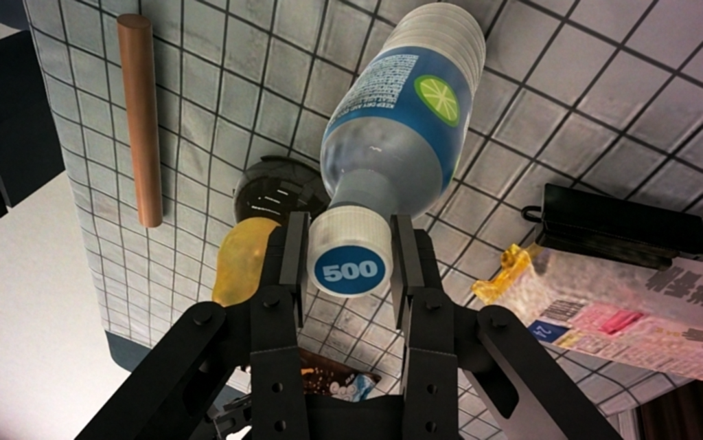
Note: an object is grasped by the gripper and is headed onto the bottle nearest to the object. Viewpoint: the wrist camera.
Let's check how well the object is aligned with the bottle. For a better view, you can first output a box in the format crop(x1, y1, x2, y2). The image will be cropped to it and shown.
crop(290, 180, 420, 310)
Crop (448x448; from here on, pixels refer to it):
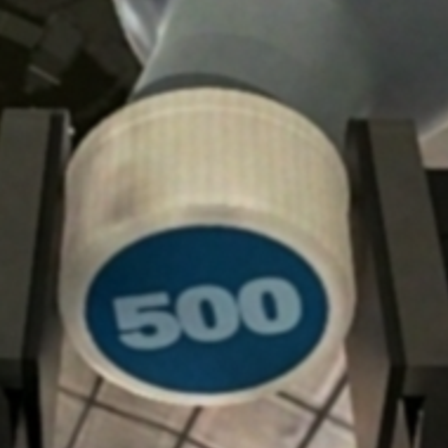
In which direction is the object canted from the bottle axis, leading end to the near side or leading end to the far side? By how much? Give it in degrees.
Far side, 7 degrees
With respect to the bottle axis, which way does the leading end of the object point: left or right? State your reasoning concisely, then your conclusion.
Leading end at [206, 199]
10 mm back along its center line: [206, 264]
If it were straight, that would be at [176, 261]
The difference has a component of 28.0 px right
At about 9.55 px/mm, that's 28.0 / 9.55 = 2.9 mm
Its tail end leans asin(2.9 / 10) = 17° that way, so its leading end points left
Answer: Left
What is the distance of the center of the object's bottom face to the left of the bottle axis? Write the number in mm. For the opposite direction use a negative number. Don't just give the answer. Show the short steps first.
Leading end at [206, 199], bottle at [221, 161]
Gap along the axis ≈ 6.3 mm
Pushed straight on, it lands at [223, 162]
Its miss has a component of 2.1 px right
Scale that way ≈ 8.9 px/mm
Offset = 2.1 / 8.9 = 0.2 mm
Answer: -0.2
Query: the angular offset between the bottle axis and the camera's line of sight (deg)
45 degrees
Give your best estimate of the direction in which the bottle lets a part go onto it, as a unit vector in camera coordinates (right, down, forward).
[0.31, -0.63, 0.71]
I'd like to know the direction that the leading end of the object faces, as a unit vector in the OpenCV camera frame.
[-0.01, -0.65, 0.76]
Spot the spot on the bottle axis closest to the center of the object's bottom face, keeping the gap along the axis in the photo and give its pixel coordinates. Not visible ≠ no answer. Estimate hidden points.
[203, 198]
